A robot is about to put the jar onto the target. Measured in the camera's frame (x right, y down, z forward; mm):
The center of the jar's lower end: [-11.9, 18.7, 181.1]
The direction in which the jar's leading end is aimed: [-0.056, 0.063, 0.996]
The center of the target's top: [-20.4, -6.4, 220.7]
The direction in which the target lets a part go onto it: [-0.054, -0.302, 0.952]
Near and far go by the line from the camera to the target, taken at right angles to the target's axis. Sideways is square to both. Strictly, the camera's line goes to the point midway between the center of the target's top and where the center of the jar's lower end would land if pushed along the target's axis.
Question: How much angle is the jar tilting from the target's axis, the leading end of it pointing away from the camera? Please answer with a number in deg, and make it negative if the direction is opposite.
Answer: +21.1
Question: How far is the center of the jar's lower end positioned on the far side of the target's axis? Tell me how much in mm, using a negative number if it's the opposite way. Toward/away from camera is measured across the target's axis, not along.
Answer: +11.4
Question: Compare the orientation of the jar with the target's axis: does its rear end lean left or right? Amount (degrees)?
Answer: 1.5° left
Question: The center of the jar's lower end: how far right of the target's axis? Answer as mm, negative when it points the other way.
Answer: +7.1
